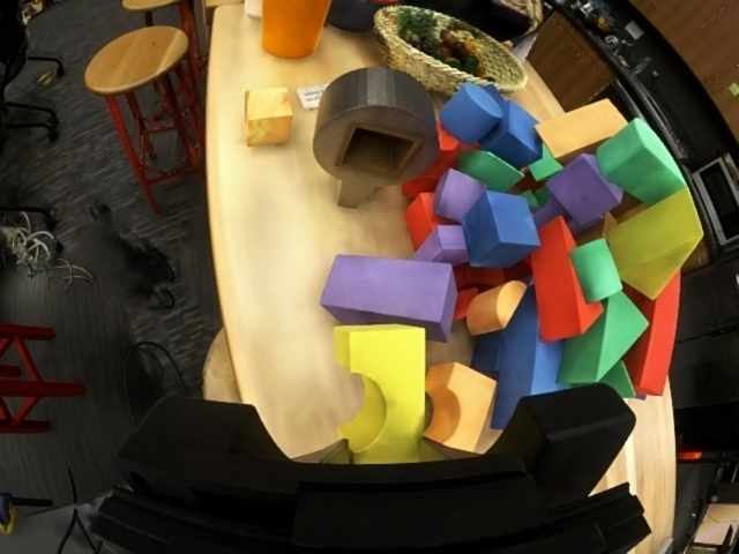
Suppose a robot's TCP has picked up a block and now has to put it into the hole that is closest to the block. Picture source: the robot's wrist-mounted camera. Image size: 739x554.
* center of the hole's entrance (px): [376, 152]
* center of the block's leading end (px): [376, 327]
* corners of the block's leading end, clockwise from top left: [333, 326], [397, 323], [426, 327], [349, 331]
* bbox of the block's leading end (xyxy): [333, 323, 426, 331]
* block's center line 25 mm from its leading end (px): [377, 376]
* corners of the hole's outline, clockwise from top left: [356, 127], [415, 141], [393, 173], [340, 163]
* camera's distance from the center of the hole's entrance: 20.8 cm
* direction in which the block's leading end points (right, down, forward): [-0.02, -1.00, 0.08]
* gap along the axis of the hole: 109.5 mm
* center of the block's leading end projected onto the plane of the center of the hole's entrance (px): [375, 151]
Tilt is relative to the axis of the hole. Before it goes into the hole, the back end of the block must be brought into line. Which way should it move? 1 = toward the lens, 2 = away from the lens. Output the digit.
1
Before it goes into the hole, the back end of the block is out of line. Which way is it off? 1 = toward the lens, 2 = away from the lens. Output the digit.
2
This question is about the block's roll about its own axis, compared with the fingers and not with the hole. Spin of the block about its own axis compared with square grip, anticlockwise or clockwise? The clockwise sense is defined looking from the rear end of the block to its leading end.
clockwise
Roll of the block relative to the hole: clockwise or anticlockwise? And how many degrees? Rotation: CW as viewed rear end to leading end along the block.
1° anticlockwise
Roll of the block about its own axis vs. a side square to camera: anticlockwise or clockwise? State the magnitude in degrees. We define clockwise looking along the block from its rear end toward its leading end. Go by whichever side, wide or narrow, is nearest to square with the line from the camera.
19° clockwise
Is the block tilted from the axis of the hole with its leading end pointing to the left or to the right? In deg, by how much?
1° left
